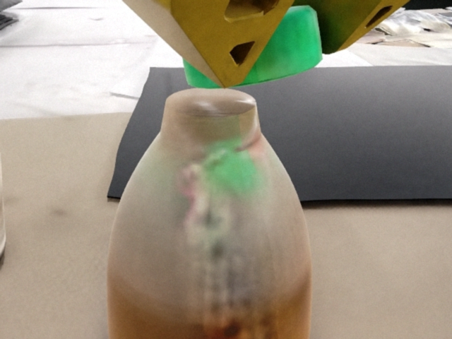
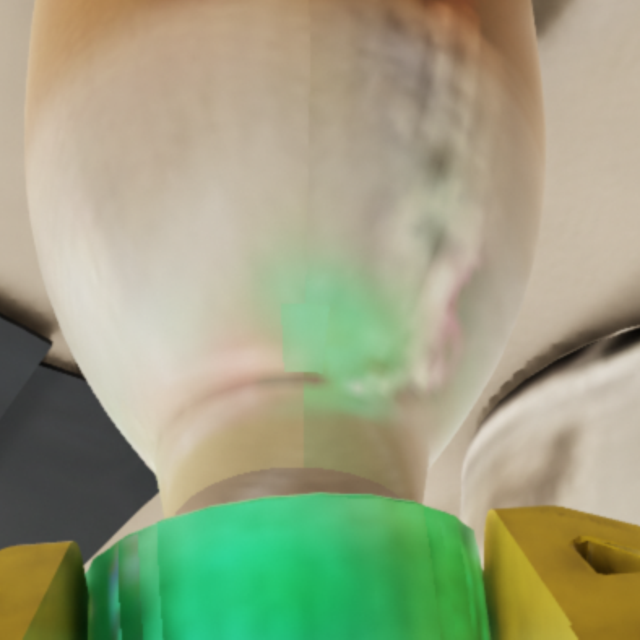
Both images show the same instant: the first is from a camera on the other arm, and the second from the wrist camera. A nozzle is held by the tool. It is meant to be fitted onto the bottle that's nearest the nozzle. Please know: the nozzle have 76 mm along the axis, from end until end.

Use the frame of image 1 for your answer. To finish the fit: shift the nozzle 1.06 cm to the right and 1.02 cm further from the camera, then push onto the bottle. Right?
No. That move goes the wrong way. Tilt the nozzle's back end 12° to the right and 6° nearer to the camera, pivoting on its leading end. Shift the nozzle 1.06 cm to the left and 1.02 cm further from the camera. Then push it straight on.
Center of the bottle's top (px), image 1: x=211, y=100
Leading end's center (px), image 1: x=254, y=72
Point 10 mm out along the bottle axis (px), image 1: x=211, y=63
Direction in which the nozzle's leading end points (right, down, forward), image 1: [0.18, 0.92, 0.36]
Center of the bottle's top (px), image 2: x=293, y=539
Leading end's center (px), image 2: x=282, y=560
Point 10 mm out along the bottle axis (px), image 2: x=294, y=636
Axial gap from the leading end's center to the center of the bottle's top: 1.09 cm
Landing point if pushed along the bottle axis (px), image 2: x=280, y=450
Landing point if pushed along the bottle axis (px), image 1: x=251, y=115
